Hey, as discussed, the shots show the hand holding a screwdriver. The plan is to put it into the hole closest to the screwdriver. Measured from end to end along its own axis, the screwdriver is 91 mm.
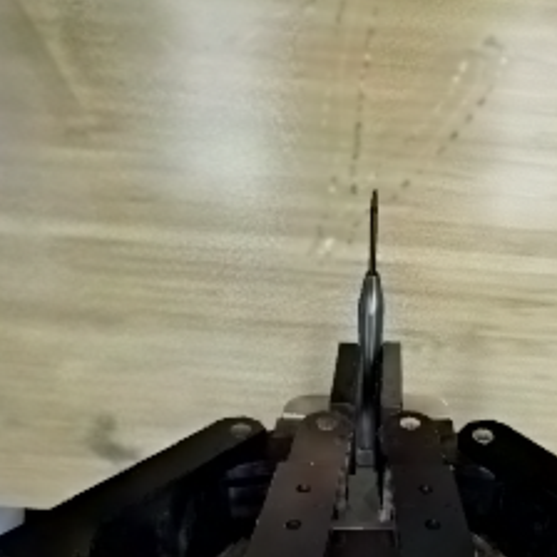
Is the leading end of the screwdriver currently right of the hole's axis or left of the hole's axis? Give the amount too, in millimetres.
left, 5.0 mm
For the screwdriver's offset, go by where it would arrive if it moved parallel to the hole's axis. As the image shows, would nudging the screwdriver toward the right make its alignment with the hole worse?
No
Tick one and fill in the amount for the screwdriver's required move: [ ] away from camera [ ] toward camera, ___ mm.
Toward camera, 3.1 mm
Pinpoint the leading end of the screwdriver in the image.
(366, 460)
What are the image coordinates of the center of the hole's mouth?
(386, 496)
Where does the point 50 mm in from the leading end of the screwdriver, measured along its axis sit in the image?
(370, 330)
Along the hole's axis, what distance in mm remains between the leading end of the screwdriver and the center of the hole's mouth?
15.0 mm
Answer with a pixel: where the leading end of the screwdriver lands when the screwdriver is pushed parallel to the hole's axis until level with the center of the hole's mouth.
(371, 492)
